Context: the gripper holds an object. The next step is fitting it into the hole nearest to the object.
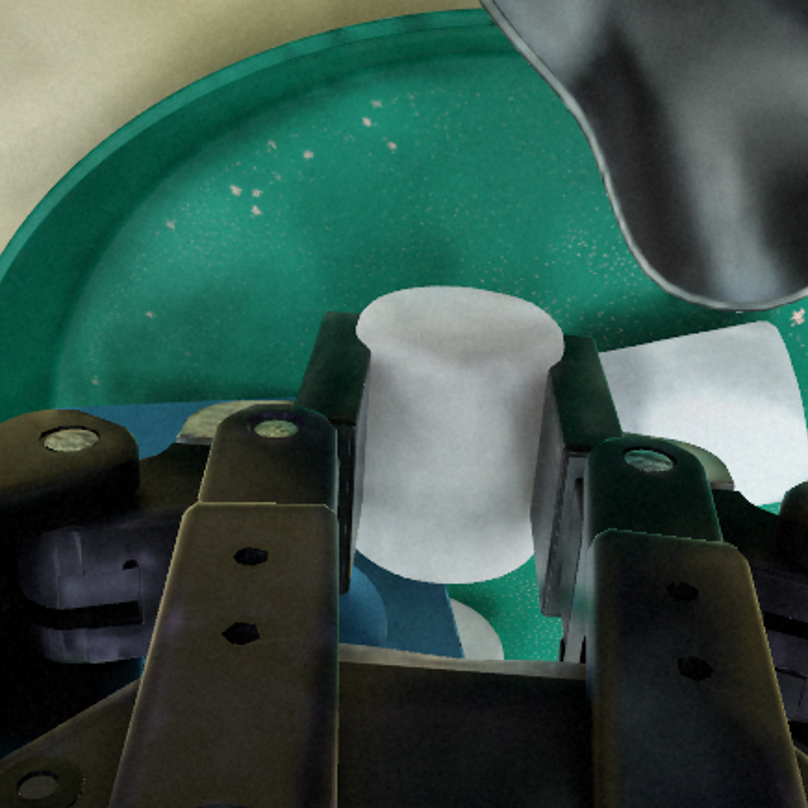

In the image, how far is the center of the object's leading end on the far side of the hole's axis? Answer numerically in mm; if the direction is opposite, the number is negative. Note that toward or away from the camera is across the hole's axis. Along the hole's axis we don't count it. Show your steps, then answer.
Leading end at [441, 531], hole at [266, 624]
Gap along the axis ≈ 4.3 mm
Pushed straight in, it lands at [439, 554]
Its miss has a component of 75.6 px farther from the camera
Scale that way ≈ 5.31 px/mm
Offset = 75.6 / 5.31 = 14.2 mm
=> +14.2

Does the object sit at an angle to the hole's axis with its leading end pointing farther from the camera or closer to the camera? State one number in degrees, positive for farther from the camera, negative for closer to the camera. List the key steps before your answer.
Leading end at [441, 531]
30 mm back along its center line: [460, 335]
If it were straight, that would be at [460, 353]
The difference has a component of 21.0 px farther from the camera
At about 4.3 px/mm, that's 21.0 / 4.3 = 4.9 mm
Its rear end leans asin(4.9 / 30) = 9° that way, so its leading end points closer to the camera
=> -9
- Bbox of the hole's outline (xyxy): [142, 541, 387, 723]
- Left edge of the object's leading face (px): [343, 527]
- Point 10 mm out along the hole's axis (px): [265, 568]
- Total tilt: 9°
